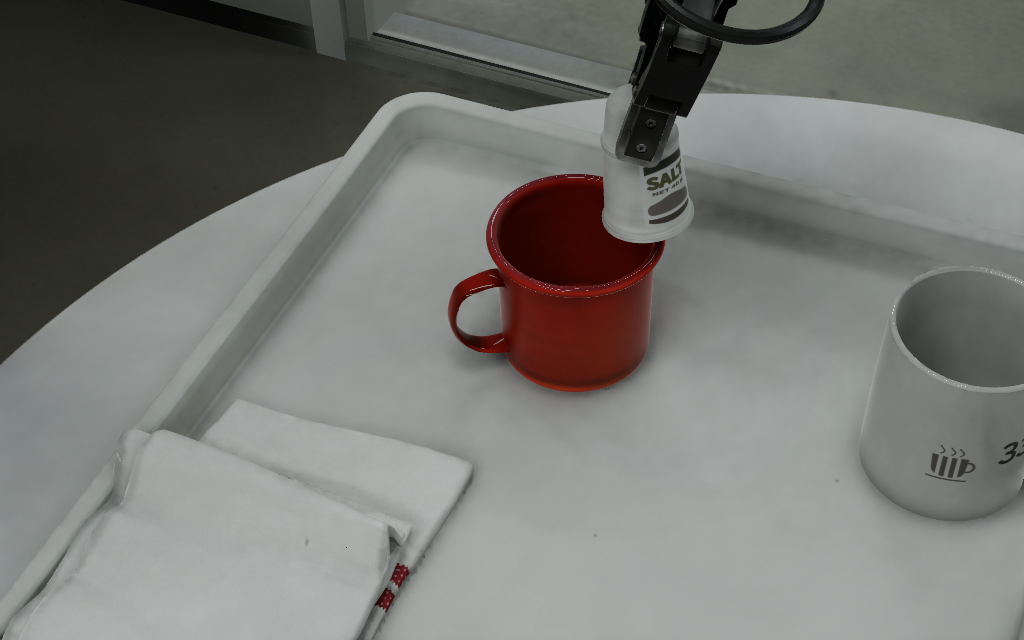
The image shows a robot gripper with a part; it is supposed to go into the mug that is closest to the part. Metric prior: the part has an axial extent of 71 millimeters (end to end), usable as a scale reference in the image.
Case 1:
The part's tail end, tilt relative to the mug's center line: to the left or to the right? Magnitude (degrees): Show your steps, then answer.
Lower end at (648, 215)
20 mm back along its center line: (644, 182)
If it were straight, that would be at (649, 184)
The difference has a component of 5.1 px to the left
At about 2.05 px/mm, that's 5.1 / 2.05 = 2.5 mm
Its tail end leans asin(2.5 / 20) = 7° that way, so its lower end points to the right
Final answer: 7° left

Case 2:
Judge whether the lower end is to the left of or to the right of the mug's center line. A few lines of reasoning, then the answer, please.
Lower end at (648, 215), mug at (576, 229)
Gap along the axis ≈ 15.7 mm
Pushed straight in, it lands at (646, 239)
Its miss has a component of 71.0 px to the right
Scale that way ≈ 1.98 px/mm
Offset = 71.0 / 1.98 = 35.9 mm
Final answer: right

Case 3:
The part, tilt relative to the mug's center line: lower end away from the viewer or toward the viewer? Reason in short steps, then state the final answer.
If it were straight, the part would be seen about 49° from end-on
It's seen about 54° from end-on
Its tail end leans 54 - 49 = 5° away from the viewer, so its lower end points toward the viewer
Final answer: toward

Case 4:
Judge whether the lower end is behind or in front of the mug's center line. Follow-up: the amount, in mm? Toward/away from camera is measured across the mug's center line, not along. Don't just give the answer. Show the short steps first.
Lower end at (648, 215), mug at (576, 229)
Gap along the axis ≈ 15.7 mm
Pushed straight in, it lands at (646, 239)
Its miss has a component of 7.4 px toward the viewer
Scale that way ≈ 1.33 px/mm
Offset = 7.4 / 1.33 = 5.6 mm
Final answer: 5.6 mm in front
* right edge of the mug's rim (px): (658, 231)
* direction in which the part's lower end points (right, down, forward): [0.14, 0.76, 0.63]
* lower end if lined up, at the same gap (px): (576, 206)
